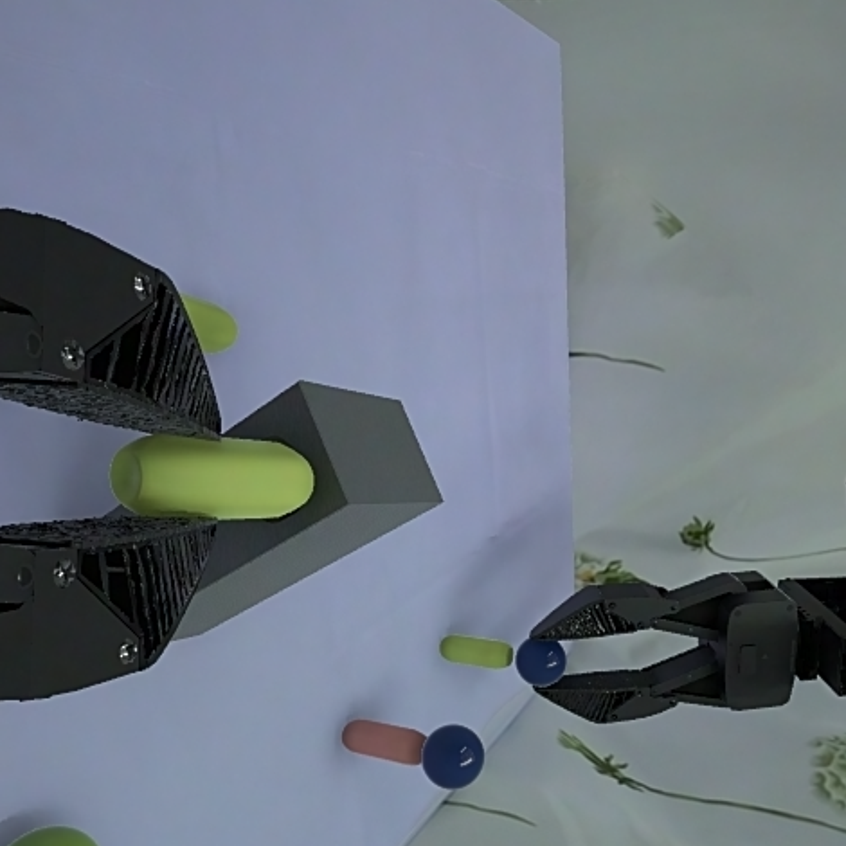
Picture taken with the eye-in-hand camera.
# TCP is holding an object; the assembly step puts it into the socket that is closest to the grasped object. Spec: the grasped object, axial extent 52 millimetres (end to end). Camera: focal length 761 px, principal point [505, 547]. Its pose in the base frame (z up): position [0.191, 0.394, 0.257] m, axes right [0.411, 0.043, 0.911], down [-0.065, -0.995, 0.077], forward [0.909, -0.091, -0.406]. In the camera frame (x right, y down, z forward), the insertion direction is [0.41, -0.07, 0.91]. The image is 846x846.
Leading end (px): [298, 480]
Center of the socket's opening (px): [273, 479]
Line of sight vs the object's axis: 47°
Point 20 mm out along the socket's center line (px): [222, 478]
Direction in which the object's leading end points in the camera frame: [0.52, -0.05, 0.85]
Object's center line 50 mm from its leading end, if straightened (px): [152, 477]
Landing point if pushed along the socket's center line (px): [300, 480]
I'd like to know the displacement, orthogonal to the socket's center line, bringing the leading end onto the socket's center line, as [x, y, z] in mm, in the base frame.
[0.0, -0.1, -9.9]
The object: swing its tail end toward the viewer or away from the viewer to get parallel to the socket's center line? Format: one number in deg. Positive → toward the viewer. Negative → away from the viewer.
+7
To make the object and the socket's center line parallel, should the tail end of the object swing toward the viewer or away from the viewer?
Toward
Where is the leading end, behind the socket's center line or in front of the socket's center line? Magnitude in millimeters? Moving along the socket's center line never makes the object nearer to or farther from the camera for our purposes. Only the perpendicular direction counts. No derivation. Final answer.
In front, 9.9 mm
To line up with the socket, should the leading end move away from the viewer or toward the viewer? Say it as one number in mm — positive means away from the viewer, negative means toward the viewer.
+9.9
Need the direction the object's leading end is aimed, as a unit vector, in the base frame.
[0.99, 0.00, 0.13]
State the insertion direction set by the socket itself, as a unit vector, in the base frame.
[1.00, 0.00, 0.00]
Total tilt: 7°
